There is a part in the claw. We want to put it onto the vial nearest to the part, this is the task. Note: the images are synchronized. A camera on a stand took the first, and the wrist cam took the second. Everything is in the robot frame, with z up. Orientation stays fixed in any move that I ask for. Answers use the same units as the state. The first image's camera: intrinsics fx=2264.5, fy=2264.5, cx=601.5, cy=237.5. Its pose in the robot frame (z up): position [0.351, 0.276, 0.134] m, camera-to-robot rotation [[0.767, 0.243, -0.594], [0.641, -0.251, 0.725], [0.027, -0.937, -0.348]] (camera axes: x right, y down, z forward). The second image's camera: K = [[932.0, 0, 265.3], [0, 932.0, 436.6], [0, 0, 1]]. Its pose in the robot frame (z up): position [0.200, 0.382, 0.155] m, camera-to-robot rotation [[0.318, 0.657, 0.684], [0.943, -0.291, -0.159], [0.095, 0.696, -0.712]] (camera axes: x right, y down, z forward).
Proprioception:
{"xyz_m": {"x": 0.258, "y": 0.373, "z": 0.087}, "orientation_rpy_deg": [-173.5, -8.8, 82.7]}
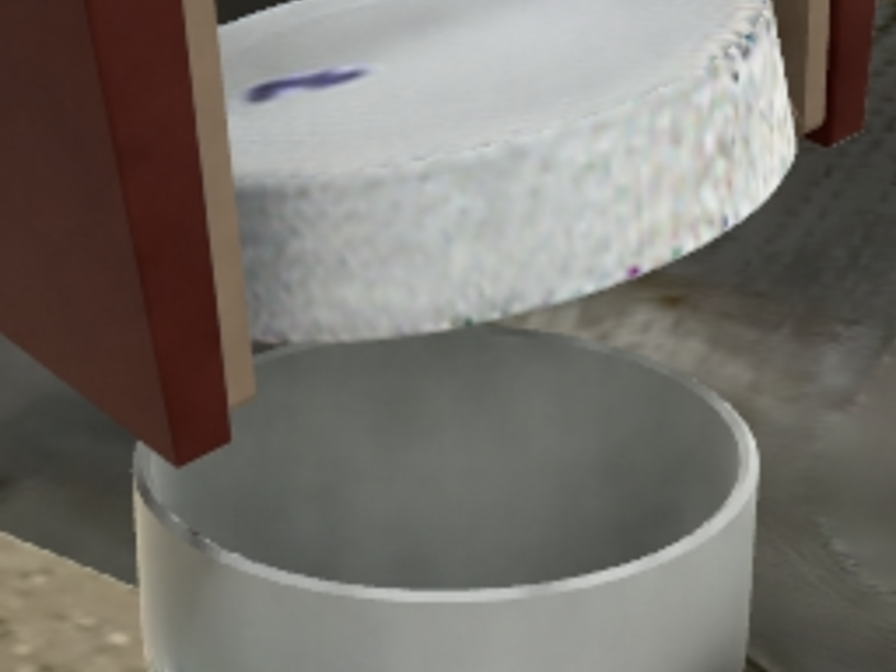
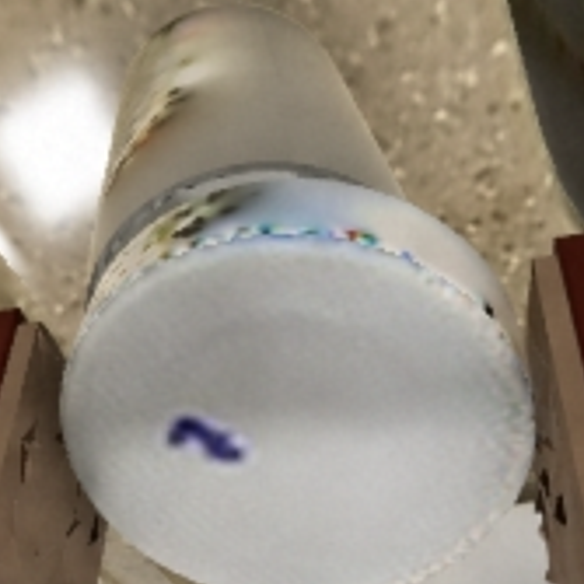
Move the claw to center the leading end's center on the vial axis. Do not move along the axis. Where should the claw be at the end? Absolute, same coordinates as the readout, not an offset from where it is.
{"x": 0.261, "y": 0.370, "z": 0.087}
